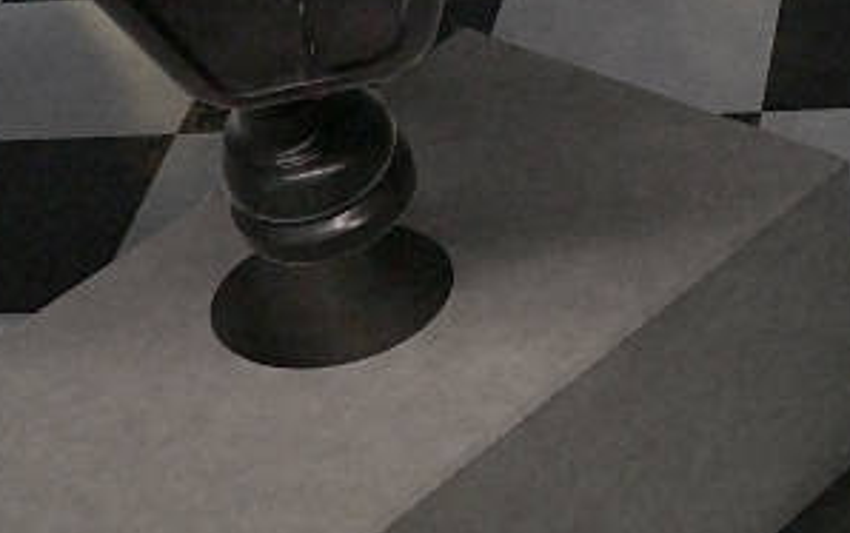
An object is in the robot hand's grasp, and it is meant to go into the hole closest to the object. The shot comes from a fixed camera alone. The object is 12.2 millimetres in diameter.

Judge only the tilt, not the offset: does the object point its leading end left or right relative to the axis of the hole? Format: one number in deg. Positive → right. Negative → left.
8
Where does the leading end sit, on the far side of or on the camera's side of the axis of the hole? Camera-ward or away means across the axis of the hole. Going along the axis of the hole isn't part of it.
camera's side
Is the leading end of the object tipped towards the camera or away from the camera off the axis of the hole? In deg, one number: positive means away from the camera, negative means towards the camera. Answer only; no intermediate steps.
5
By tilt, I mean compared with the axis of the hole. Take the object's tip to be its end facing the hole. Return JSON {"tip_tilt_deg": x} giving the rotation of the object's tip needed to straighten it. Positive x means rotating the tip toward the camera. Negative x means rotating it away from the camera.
{"tip_tilt_deg": 5}
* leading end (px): (329, 202)
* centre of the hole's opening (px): (331, 292)
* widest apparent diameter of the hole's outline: 248 px
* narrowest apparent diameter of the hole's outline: 140 px
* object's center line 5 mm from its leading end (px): (304, 144)
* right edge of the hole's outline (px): (452, 264)
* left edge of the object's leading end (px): (240, 234)
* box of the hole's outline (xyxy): [209, 221, 453, 369]
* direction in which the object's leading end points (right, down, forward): [0.30, 0.71, 0.63]
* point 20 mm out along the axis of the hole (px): (270, 34)
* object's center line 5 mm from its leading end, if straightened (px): (315, 137)
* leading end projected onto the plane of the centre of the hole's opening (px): (352, 298)
